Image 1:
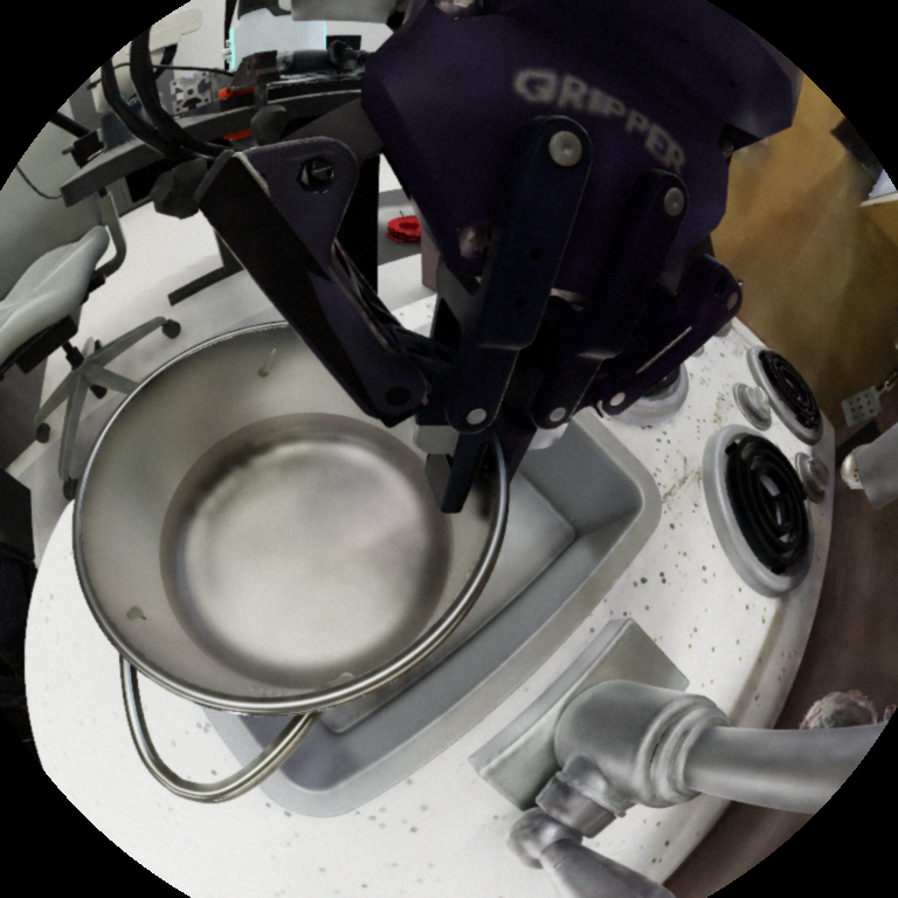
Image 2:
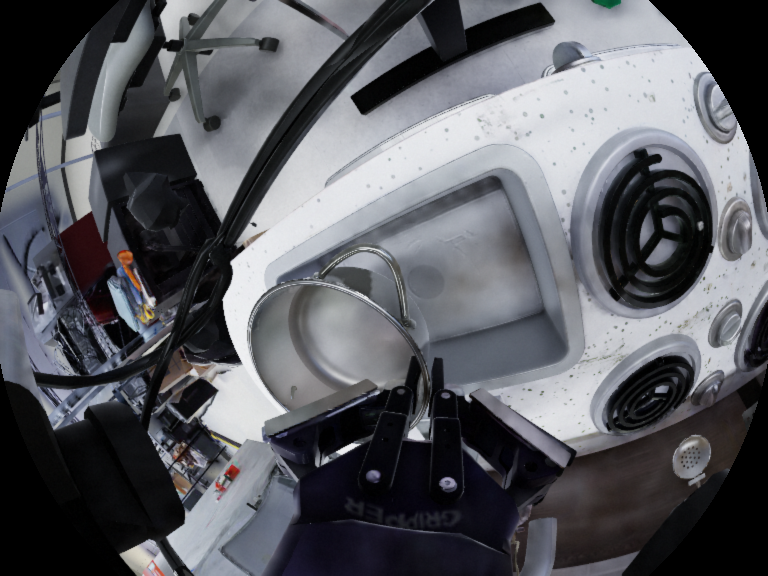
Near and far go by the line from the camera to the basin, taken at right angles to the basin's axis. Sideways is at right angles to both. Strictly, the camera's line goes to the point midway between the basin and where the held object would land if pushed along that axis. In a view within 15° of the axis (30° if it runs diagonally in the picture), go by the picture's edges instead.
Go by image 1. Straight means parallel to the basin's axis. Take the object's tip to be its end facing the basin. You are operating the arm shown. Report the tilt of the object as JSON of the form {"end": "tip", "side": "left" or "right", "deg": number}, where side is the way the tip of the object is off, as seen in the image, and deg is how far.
{"end": "tip", "side": "left", "deg": 6}
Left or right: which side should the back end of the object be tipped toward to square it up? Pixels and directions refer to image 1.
Left
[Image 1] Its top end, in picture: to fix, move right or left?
left
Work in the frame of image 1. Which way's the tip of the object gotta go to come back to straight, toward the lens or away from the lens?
Away
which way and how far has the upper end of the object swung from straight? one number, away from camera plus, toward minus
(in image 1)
+8°
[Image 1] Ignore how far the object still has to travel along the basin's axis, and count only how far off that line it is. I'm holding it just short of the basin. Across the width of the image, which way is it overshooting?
To the left.
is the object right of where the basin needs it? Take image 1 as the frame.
no
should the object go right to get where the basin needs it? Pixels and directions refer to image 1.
yes
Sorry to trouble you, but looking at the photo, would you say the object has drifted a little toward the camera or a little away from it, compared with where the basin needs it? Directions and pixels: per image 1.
toward
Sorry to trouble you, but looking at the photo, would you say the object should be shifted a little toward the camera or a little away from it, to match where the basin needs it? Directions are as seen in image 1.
away
